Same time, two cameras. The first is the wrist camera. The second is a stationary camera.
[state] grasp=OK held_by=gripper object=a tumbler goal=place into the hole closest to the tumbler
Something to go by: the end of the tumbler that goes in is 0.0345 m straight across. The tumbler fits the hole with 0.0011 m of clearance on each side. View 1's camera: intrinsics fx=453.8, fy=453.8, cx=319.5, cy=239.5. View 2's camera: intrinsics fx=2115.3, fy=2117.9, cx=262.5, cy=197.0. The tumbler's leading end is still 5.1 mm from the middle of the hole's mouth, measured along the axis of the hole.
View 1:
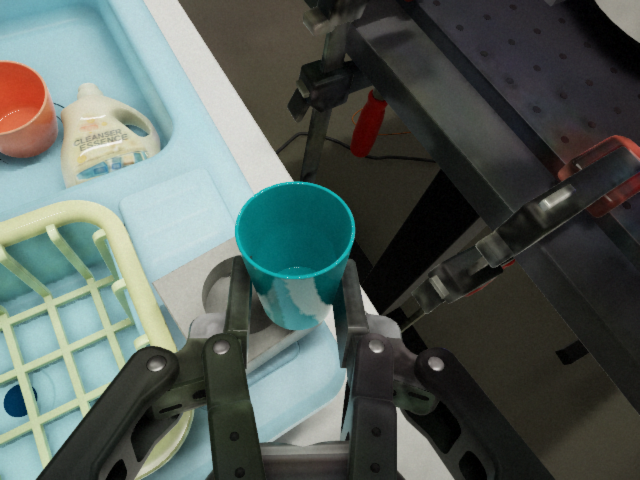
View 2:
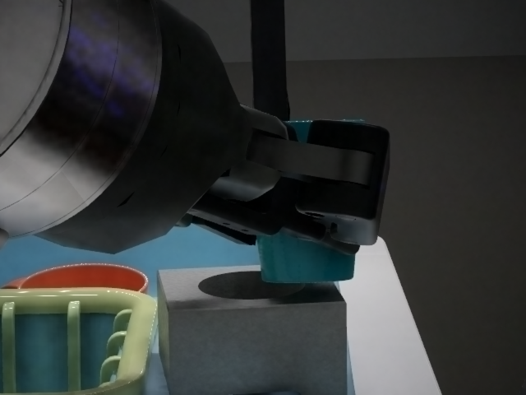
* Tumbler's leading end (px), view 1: [297, 298]
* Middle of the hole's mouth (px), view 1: [244, 293]
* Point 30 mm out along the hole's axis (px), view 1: [243, 269]
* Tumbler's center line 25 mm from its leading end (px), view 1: [296, 268]
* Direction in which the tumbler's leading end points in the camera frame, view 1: [-0.02, 0.56, 0.83]
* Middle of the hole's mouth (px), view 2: [251, 284]
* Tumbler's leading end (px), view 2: [307, 280]
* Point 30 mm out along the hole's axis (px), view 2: [249, 199]
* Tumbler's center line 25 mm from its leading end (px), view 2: [305, 205]
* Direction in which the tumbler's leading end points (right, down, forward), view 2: [0.03, 1.00, 0.02]
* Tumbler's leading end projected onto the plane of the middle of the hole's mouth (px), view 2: [308, 294]
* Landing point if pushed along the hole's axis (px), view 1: [296, 301]
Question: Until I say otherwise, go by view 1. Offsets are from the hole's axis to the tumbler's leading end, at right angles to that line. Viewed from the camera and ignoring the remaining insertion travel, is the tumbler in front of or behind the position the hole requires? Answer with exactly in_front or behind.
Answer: in_front
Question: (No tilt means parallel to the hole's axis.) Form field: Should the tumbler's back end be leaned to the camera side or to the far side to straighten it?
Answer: The back end should be leaned 10° to the camera side.
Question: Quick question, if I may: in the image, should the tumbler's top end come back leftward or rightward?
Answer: It should come back 7° rightward.
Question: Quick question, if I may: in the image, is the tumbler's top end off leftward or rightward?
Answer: It is off 7° leftward.
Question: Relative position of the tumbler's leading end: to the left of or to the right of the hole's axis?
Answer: Right
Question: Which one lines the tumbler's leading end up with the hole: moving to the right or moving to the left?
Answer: Left
